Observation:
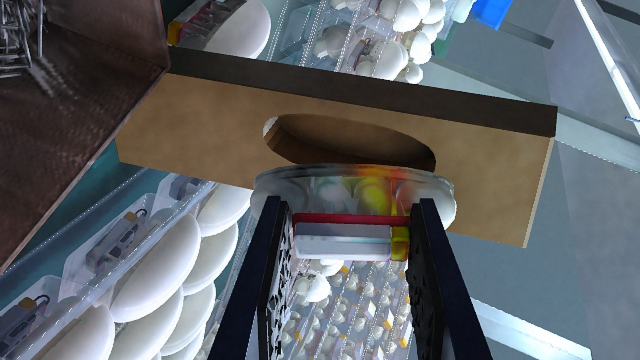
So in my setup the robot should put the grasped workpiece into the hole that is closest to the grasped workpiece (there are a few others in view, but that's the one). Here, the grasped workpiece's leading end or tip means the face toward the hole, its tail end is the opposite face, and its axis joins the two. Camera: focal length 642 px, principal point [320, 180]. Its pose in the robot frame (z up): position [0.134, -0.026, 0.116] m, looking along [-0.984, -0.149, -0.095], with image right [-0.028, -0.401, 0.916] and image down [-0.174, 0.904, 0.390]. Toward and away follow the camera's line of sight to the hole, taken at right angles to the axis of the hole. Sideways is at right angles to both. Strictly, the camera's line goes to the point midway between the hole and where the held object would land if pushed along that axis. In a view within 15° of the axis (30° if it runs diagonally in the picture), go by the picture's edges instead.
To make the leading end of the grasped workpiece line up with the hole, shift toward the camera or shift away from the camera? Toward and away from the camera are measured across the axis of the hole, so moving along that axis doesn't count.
Away
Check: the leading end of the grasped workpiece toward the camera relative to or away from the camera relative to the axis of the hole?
Toward
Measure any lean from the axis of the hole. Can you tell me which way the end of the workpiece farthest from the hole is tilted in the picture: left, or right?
Right
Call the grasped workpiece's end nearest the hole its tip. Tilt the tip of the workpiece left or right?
Right
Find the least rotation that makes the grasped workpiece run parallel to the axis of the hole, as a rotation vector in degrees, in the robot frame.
[-13, 11, -5]
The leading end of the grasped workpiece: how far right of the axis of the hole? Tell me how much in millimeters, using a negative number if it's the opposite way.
7.8
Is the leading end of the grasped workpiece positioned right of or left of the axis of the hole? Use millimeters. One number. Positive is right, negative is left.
7.8
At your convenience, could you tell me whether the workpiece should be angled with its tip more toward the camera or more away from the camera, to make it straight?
Away
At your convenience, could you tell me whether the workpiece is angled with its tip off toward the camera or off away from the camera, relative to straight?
Toward
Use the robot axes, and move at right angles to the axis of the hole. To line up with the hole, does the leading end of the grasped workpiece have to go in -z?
Yes
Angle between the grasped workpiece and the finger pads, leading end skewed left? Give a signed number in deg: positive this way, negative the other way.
-1.3
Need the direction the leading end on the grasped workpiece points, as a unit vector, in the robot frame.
[-0.56, -0.78, -0.29]
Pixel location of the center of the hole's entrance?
[346, 148]
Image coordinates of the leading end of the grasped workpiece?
[352, 188]
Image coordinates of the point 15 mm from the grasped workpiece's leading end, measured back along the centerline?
[351, 227]
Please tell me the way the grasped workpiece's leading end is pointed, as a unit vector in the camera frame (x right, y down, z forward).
[0.06, -0.72, 0.69]
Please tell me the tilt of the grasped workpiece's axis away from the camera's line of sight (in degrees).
46.8 deg
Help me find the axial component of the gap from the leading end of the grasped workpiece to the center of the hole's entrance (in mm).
31.2 mm
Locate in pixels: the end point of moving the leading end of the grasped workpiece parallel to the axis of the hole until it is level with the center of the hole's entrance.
[379, 135]
